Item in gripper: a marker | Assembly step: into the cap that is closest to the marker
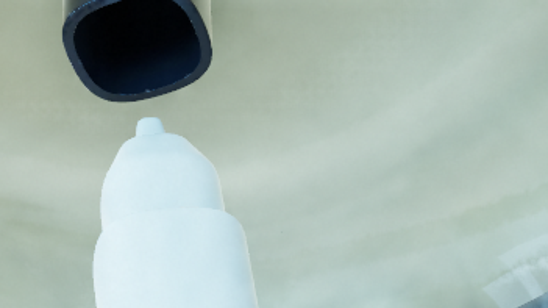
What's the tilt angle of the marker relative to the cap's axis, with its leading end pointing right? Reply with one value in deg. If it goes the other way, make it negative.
-5
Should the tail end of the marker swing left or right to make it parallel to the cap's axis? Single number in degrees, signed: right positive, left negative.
-5
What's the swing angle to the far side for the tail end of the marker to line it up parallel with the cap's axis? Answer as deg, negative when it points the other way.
+2
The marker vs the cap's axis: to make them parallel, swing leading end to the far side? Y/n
no
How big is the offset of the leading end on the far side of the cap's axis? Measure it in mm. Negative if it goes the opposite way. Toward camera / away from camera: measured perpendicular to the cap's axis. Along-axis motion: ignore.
+8
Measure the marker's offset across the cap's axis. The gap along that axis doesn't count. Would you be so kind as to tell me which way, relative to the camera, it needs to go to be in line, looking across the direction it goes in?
Toward the camera
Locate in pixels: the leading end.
(148, 123)
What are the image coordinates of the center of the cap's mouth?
(137, 46)
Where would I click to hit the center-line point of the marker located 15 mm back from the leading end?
(160, 204)
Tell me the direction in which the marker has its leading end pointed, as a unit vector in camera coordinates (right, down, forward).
[-0.03, -0.78, 0.62]
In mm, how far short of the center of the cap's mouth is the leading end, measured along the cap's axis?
5 mm
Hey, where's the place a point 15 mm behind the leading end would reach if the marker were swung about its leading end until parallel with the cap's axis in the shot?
(150, 208)
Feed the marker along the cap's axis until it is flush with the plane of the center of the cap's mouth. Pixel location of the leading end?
(148, 95)
